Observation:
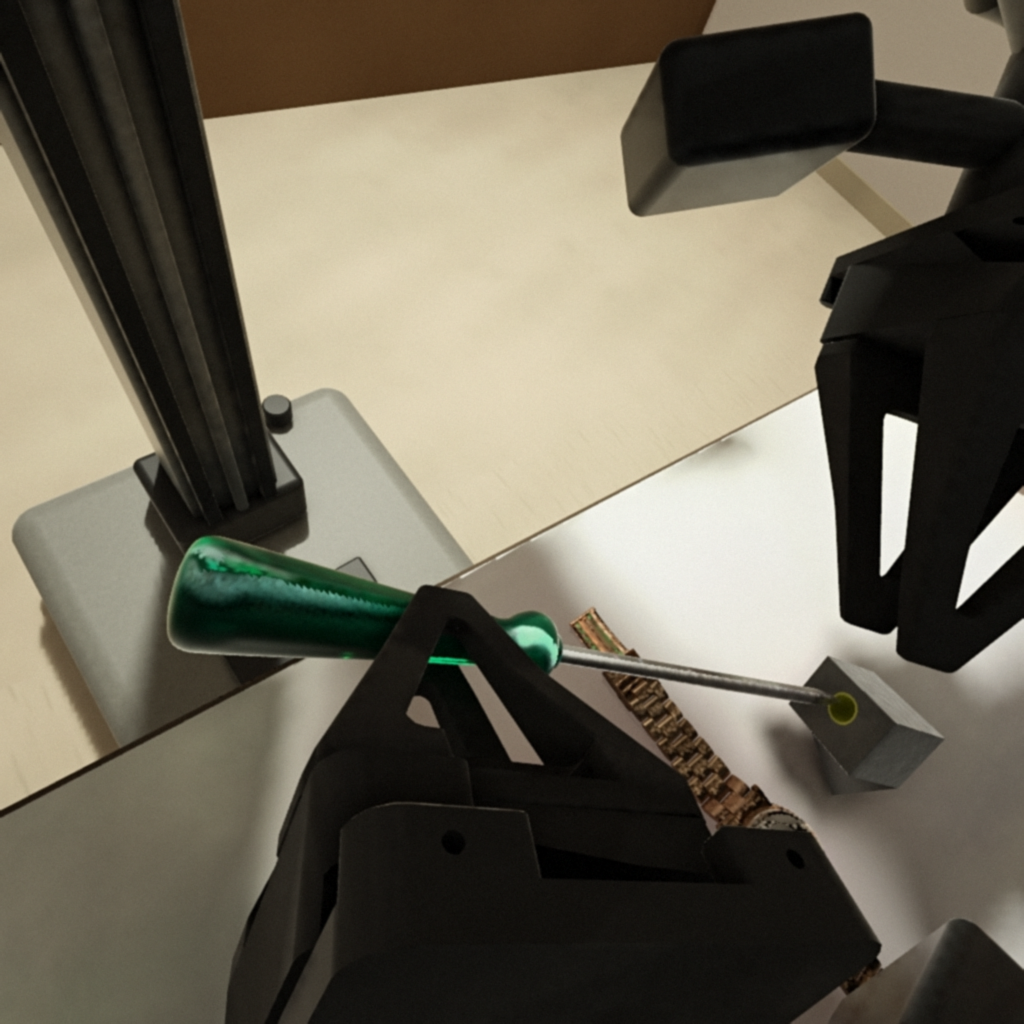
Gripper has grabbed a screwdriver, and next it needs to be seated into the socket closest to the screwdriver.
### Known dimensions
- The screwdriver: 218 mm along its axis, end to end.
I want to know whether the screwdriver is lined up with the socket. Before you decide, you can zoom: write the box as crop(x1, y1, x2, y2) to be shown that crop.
crop(780, 670, 880, 770)
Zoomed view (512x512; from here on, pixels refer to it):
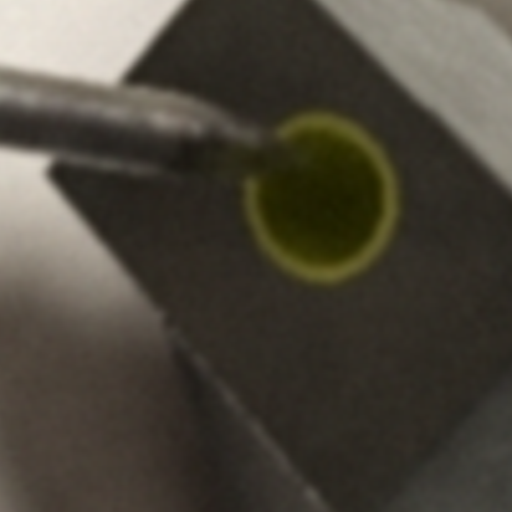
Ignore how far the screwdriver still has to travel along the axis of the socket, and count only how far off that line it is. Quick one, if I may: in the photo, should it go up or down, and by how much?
Down, 2.3 mm
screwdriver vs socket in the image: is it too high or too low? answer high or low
high
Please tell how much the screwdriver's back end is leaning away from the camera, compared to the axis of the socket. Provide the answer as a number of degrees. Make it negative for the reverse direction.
1
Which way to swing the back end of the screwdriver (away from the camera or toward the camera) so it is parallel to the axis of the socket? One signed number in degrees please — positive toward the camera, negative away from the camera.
1
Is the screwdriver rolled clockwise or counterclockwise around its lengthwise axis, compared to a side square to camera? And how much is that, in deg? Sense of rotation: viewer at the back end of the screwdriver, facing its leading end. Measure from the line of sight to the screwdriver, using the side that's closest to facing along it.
30° clockwise
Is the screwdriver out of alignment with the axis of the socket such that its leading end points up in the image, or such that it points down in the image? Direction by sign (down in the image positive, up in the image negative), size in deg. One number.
-6
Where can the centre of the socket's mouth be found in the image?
(319,196)
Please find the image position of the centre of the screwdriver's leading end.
(305,157)
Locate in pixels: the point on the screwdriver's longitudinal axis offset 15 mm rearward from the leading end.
(155,132)
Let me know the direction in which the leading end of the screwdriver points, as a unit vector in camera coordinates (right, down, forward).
[0.89, 0.23, 0.39]
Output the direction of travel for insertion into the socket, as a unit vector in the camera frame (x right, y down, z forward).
[0.86, 0.33, 0.39]
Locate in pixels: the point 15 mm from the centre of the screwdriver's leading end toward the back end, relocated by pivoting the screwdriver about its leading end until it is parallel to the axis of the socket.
(162,111)
